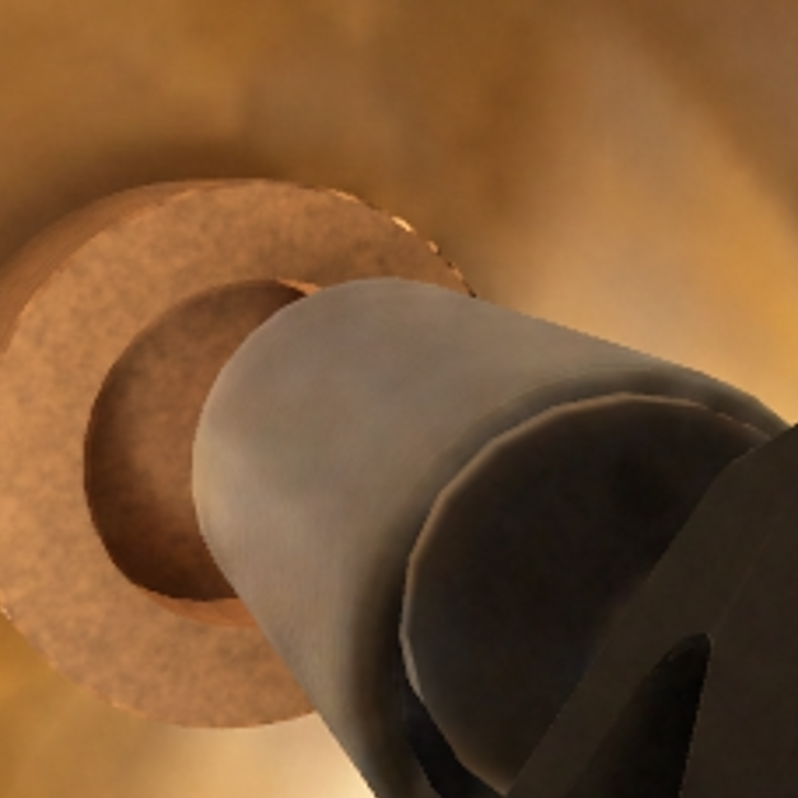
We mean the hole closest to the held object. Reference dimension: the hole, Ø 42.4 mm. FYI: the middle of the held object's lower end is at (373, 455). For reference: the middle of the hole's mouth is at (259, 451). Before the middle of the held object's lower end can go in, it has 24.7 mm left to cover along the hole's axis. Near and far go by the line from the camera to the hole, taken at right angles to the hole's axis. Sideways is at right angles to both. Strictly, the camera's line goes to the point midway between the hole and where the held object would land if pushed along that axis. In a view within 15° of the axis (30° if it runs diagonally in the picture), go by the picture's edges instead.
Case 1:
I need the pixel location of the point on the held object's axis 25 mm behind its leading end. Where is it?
(422, 495)
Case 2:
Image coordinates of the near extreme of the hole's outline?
(98, 388)
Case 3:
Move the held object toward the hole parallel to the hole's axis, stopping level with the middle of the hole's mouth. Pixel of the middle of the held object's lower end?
(314, 434)
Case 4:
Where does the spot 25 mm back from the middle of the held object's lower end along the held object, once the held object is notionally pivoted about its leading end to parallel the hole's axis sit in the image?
(443, 481)
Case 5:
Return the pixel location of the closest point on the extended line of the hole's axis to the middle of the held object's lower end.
(314, 474)
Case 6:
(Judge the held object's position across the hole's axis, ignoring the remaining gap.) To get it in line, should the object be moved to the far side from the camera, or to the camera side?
To the camera side, 5.6 mm.
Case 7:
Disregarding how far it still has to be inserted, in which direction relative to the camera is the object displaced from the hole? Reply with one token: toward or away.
away
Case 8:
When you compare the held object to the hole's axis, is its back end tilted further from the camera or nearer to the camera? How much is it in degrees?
3 deg nearer
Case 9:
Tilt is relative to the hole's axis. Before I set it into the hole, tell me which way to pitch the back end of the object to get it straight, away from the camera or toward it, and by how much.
Away from the camera by 3°
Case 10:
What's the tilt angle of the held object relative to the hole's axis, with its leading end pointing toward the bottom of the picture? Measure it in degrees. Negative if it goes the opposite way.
-5
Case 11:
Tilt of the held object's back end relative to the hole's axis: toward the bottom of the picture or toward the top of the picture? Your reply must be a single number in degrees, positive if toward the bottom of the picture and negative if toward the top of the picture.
+5
